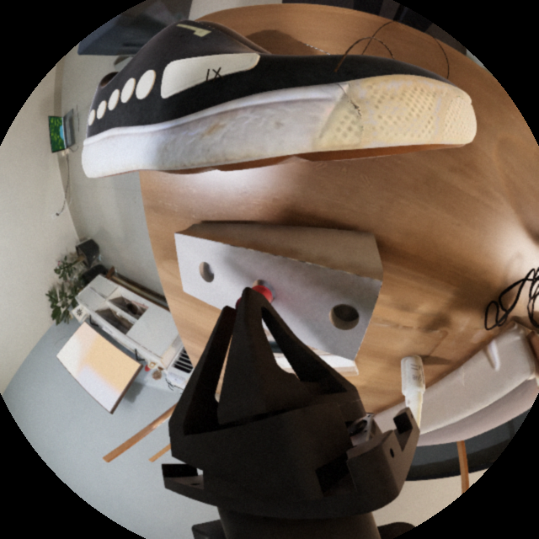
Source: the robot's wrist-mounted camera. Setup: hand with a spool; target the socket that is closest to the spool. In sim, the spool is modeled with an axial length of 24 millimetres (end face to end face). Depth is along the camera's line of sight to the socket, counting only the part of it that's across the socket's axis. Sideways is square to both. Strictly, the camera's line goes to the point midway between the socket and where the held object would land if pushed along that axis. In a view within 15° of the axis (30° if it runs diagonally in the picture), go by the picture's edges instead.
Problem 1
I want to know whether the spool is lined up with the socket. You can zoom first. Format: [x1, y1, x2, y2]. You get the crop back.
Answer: [210, 260, 310, 360]
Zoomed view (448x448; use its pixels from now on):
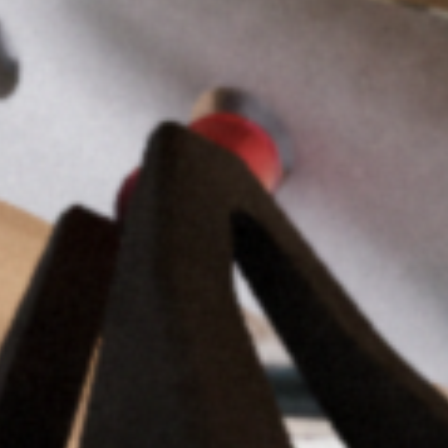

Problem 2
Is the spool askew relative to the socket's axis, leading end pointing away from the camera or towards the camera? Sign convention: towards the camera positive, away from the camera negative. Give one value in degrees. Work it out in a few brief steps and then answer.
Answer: If it were straight, the spool would be seen about 45° from end-on
It's seen about 27° from end-on
Its rear end leans 45 - 27 = 18° towards the camera, so its leading end points away from the camera
Answer: -18

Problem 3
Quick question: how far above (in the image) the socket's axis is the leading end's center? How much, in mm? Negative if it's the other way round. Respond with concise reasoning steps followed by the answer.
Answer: Leading end at (227, 165), socket at (239, 143)
Gap along the axis ≈ 5.1 mm
Pushed straight in, it lands at (244, 151)
Its miss has a component of 9.5 px down in the image
Scale that way ≈ 6.24 px/mm
Offset = 9.5 / 6.24 = 1.5 mm
Answer: -1.5
